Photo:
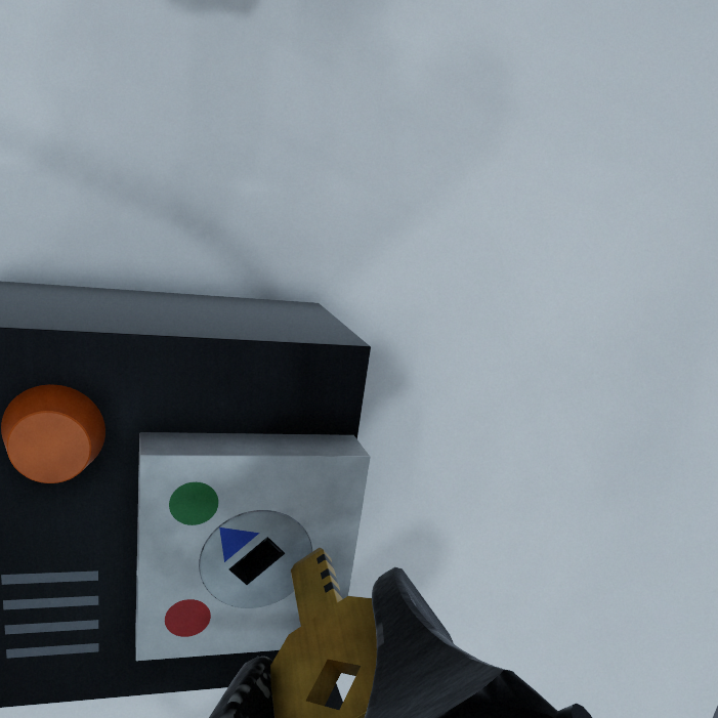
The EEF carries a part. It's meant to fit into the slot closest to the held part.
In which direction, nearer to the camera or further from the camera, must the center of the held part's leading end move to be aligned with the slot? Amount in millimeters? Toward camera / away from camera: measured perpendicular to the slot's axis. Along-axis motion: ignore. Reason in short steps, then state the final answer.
Leading end at [309, 557], slot at [257, 561]
Gap along the axis ≈ 7.5 mm
Pushed straight in, it lands at [302, 542]
Its miss has a component of 1.8 px nearer to the camera
Scale that way ≈ 3.19 px/mm
Offset = 1.8 / 3.19 = 0.6 mm
=> further, 0.6 mm

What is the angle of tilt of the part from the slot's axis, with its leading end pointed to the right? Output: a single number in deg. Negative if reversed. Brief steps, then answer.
Leading end at [309, 557]
30 mm back along its center line: [328, 640]
If it were straight, that would be at [342, 635]
The difference has a component of 14.7 px to the left
At about 4.74 px/mm, that's 14.7 / 4.74 = 3.1 mm
Its back end leans asin(3.1 / 30) = 6° that way, so its leading end points to the right
=> 6

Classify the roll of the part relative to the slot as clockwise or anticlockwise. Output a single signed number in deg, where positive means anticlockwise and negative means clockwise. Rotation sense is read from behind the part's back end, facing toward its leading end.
-3

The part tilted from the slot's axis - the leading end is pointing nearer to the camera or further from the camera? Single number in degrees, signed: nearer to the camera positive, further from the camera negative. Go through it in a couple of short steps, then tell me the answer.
If it were straight, the part would be seen about 36° from end-on
It's seen about 36° from end-on
Its back end leans 36 - 36 = 0°
=> 0

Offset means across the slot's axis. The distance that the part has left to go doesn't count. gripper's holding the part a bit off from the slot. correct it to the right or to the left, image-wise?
to the left

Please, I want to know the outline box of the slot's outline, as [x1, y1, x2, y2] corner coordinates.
[232, 539, 281, 582]

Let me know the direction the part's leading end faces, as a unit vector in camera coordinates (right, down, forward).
[-0.15, -0.42, 0.90]

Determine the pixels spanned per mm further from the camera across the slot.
3.2

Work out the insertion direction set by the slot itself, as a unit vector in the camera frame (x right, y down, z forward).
[-0.24, -0.38, 0.89]

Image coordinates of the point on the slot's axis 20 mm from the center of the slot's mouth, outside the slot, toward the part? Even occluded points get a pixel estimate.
[271, 608]
